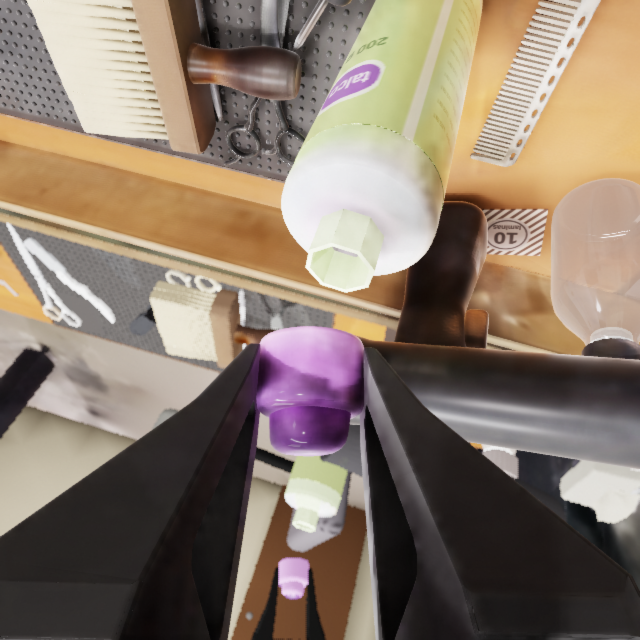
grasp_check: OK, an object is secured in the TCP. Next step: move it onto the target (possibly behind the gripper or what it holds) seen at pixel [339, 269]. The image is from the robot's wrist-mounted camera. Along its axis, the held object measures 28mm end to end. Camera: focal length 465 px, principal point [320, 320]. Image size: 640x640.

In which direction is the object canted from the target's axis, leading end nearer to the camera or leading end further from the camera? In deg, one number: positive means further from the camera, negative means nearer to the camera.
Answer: -9
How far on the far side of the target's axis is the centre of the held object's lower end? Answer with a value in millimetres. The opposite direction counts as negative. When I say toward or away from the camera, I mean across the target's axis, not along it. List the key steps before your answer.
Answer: Leading end at [311, 344], target at [339, 269]
Gap along the axis ≈ 30.8 mm
Pushed straight on, it lands at [341, 260]
Its miss has a component of 9.4 px nearer to the camera
Scale that way ≈ 2.14 px/mm
Offset = 9.4 / 2.14 = 4.4 mm
=> -4.4
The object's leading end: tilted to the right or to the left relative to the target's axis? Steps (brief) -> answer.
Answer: Leading end at [311, 344]
20 mm back along its center line: [309, 420]
If it were straight, that would be at [287, 412]
The difference has a component of 24.0 px to the right
At about 4.1 px/mm, that's 24.0 / 4.1 = 5.9 mm
Its back end leans asin(5.9 / 20) = 17° that way, so its leading end points to the left
=> left
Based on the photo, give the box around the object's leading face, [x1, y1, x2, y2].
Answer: [259, 324, 363, 360]
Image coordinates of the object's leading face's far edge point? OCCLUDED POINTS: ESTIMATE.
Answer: [303, 360]
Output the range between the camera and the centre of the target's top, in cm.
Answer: 14.4 cm
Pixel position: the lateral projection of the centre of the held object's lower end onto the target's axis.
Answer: [310, 352]
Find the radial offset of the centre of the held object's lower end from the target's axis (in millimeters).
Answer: 4.4 mm
